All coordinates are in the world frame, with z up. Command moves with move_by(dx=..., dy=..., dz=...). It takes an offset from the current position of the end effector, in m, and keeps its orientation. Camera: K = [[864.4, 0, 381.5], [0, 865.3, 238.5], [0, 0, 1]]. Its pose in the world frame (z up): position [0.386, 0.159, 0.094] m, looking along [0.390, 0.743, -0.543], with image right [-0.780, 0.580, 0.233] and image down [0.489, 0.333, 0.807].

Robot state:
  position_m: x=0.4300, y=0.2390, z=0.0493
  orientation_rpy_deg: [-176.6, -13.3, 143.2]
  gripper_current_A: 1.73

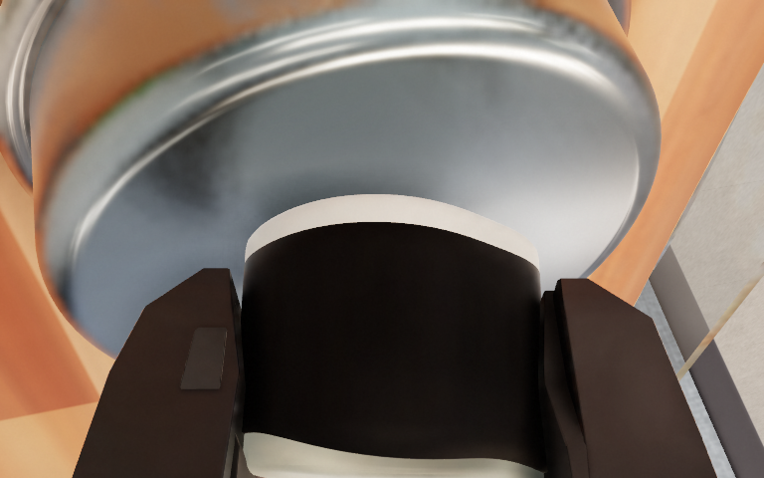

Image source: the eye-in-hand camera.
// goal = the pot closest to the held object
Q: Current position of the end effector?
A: x=0.4300, y=0.2390, z=0.0493
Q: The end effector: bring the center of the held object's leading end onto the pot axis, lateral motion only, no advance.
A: move_by(dx=0.0101, dy=0.0128, dz=0.0000)
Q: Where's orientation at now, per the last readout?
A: [-176.6, -13.3, 143.2]
